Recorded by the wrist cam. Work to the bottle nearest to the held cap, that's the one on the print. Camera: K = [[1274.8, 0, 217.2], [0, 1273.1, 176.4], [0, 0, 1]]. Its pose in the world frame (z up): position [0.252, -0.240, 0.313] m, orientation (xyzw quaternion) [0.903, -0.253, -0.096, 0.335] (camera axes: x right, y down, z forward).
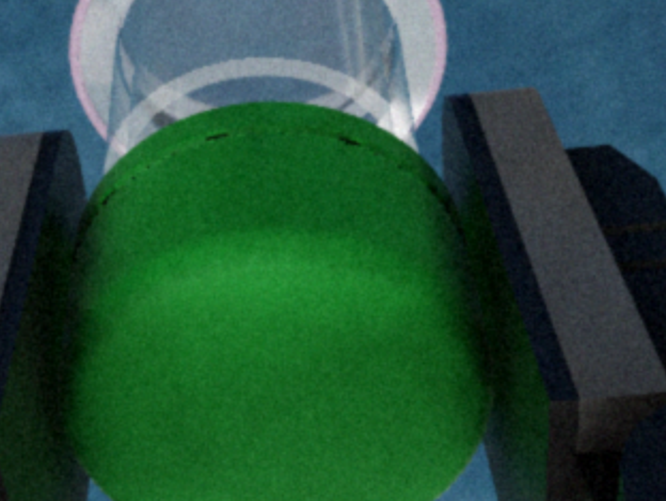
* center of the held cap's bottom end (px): (269, 268)
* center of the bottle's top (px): (261, 187)
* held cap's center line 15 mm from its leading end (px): (275, 402)
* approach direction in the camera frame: [0.00, -0.65, 0.76]
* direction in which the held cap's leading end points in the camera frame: [0.01, -0.55, 0.83]
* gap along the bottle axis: 4.1 mm
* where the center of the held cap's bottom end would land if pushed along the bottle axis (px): (267, 233)
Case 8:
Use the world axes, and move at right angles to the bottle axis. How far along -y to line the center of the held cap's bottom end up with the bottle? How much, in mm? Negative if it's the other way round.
-4.5
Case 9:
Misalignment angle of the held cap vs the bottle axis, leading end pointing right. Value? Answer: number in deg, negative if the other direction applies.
0
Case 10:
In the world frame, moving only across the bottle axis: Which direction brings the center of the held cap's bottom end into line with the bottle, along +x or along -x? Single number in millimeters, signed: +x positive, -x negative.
2.0
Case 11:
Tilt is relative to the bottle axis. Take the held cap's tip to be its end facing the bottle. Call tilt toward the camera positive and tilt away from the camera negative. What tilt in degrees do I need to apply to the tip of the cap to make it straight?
+7°
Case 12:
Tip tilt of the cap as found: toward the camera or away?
As found, the tip is tilted 7° away from the camera.
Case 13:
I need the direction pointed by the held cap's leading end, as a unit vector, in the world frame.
[-0.06, -0.11, -0.99]
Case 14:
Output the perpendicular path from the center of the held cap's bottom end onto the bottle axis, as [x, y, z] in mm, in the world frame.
[2.0, 4.5, 0.0]
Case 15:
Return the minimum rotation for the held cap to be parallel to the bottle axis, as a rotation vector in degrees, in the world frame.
[6, -4, 0]
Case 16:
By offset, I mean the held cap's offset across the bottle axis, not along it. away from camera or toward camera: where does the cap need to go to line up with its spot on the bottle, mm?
toward camera, 4.9 mm
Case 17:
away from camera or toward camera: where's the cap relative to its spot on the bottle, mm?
away from camera, 4.9 mm
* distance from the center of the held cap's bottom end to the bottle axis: 4.9 mm
